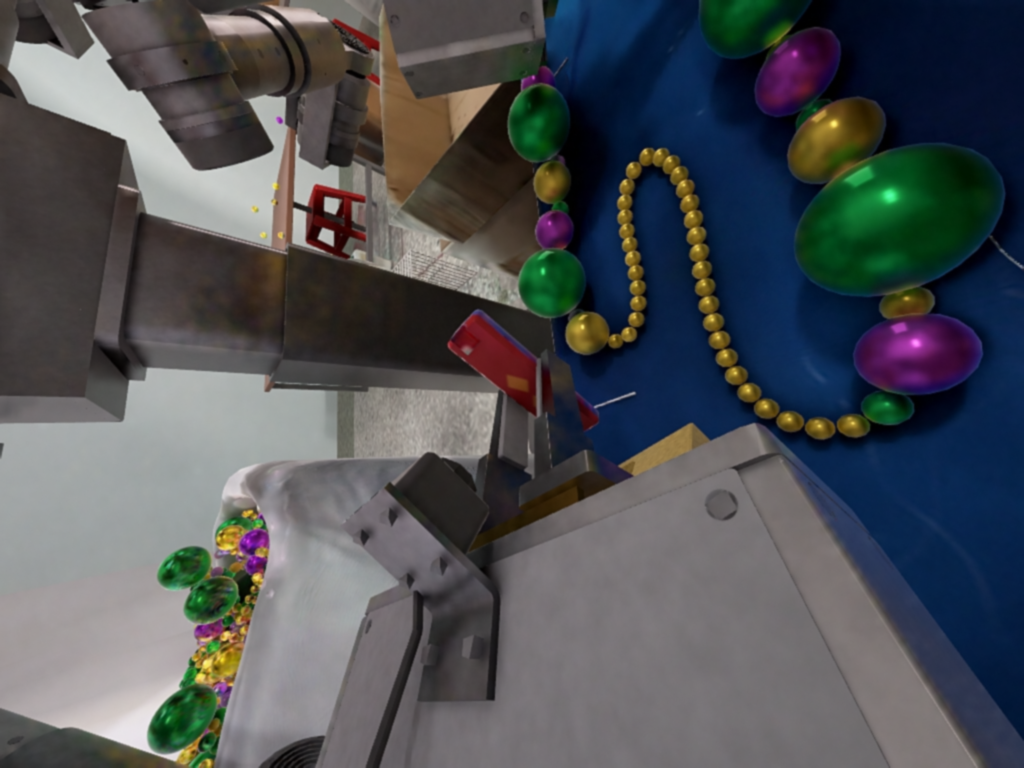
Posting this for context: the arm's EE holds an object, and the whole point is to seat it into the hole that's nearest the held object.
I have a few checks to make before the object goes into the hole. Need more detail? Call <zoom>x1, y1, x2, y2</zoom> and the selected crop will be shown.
<zoom>470, 280, 710, 520</zoom>
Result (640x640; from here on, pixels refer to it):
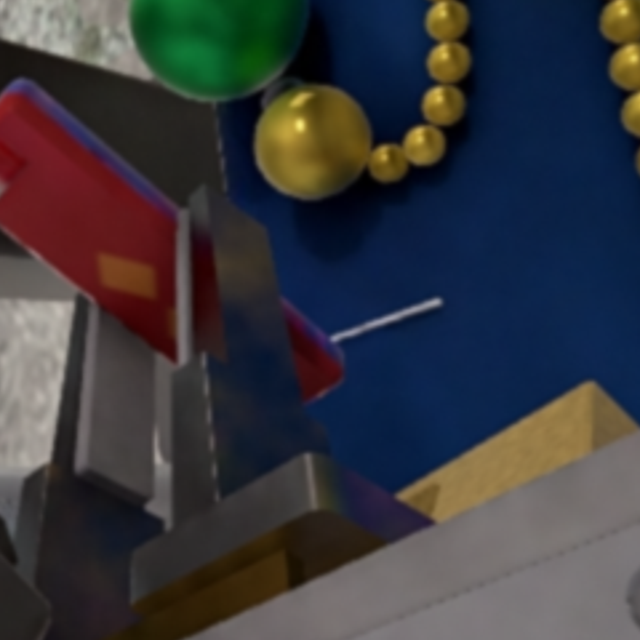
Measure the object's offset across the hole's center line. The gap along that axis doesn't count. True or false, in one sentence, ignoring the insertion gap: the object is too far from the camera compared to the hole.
True, it is too far from the camera.
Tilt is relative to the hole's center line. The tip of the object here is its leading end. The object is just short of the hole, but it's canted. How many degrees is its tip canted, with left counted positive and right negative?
-6°
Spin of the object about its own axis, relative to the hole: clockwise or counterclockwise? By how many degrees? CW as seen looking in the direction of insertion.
3 deg counterclockwise
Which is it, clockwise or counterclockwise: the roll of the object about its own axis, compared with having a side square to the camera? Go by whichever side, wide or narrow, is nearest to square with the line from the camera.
Clockwise
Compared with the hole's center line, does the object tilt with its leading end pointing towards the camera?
No
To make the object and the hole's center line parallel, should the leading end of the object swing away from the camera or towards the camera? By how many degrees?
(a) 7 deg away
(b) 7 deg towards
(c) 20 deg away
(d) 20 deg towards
d
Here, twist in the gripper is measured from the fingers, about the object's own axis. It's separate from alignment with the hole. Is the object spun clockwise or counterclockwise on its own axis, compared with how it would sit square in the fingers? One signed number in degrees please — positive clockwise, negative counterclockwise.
-1
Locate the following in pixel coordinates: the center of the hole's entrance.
[380, 531]
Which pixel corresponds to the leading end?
[303, 395]
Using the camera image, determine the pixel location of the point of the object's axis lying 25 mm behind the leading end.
[210, 318]
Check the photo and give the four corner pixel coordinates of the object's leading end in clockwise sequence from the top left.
[262, 405], [347, 351], [349, 384], [260, 438]
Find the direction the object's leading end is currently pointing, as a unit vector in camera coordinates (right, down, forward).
[0.75, 0.61, 0.27]
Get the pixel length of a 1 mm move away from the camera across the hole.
2.0
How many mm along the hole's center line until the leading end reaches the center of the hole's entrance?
26 mm
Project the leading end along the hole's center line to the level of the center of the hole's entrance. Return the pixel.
[398, 494]
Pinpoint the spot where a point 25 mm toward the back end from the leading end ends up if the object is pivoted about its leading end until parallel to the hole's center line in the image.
[213, 302]
